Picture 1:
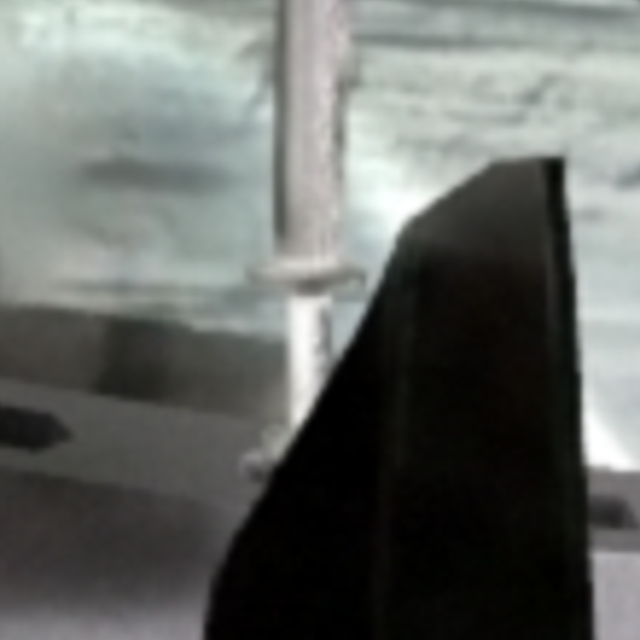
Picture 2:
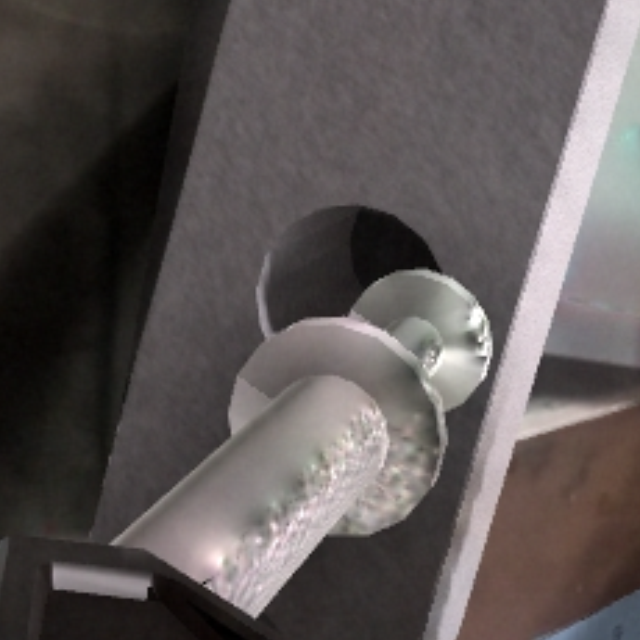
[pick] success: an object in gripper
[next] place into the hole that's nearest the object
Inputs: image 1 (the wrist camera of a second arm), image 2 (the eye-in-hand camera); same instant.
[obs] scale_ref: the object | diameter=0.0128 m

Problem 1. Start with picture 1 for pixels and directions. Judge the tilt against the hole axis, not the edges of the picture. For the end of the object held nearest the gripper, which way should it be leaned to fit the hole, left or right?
right
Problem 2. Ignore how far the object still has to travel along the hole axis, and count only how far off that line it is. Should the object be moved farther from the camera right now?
Yes
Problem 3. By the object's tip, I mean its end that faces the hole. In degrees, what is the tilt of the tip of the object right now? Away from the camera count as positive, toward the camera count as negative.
-4°
